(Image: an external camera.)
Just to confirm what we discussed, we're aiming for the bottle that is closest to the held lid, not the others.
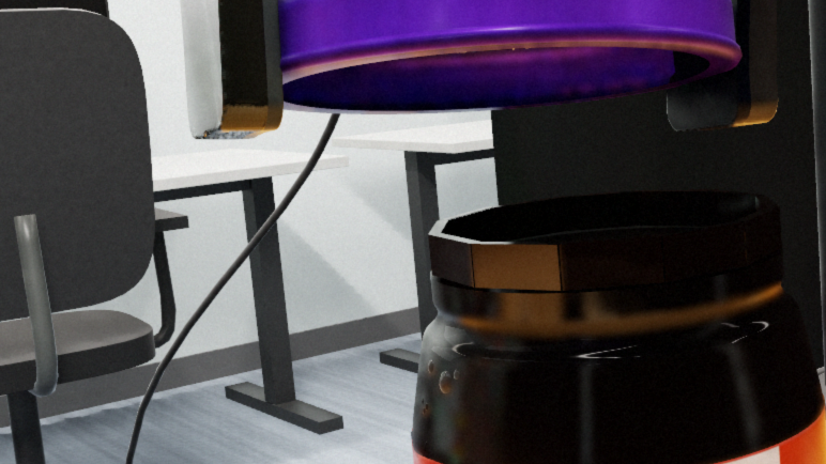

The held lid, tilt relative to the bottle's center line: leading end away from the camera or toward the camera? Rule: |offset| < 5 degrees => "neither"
toward
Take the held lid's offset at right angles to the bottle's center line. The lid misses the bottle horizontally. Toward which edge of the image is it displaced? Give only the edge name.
left
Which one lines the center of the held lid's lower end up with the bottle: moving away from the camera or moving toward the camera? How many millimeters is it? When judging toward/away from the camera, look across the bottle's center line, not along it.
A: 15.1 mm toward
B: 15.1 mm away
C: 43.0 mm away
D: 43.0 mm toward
C
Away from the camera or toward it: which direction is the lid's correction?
Away from the camera.
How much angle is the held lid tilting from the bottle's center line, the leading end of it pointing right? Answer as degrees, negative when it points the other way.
0
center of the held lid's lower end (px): [496, 82]
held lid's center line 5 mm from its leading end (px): [493, 46]
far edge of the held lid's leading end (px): [507, 109]
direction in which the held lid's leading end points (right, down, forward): [0.09, 1.00, -0.02]
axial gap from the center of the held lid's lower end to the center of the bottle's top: 24.8 mm
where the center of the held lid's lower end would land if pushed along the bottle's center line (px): [511, 263]
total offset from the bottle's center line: 45.4 mm
